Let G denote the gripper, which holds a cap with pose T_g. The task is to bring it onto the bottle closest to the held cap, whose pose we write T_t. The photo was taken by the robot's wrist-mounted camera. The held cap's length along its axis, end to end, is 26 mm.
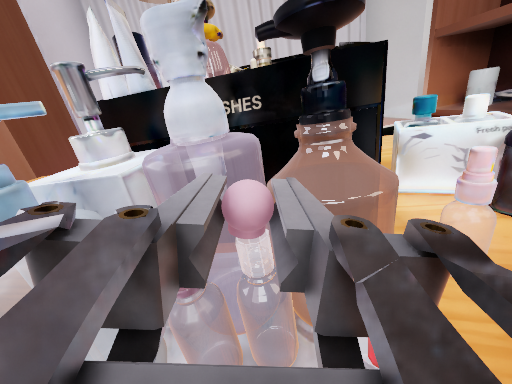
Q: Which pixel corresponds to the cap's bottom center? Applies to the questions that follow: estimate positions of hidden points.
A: (246, 228)

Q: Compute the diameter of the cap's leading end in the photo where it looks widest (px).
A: 38 px

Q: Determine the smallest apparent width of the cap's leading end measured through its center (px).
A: 21 px

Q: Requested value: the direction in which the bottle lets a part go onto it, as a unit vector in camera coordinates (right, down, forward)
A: [0.16, 0.91, 0.38]

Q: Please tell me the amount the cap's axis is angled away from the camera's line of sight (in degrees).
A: 56 degrees

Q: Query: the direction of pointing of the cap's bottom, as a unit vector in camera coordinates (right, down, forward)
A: [-0.06, 0.91, 0.41]

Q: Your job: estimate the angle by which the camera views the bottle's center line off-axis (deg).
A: 57 degrees

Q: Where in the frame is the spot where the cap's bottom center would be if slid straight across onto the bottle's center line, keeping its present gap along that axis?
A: (250, 227)

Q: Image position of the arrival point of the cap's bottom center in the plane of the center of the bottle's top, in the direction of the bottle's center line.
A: (248, 235)

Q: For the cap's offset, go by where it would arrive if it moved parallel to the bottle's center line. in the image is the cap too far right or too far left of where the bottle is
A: too far left

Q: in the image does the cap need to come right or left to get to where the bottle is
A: right

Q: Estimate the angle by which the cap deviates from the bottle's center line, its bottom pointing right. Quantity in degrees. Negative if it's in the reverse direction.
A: -13

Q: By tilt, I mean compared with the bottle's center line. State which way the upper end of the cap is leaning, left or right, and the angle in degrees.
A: Right, 13 degrees

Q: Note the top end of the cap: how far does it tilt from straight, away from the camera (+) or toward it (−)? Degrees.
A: -3°

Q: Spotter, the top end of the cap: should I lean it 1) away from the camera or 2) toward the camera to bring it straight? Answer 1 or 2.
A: 1

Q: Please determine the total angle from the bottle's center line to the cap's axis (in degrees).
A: 13 degrees
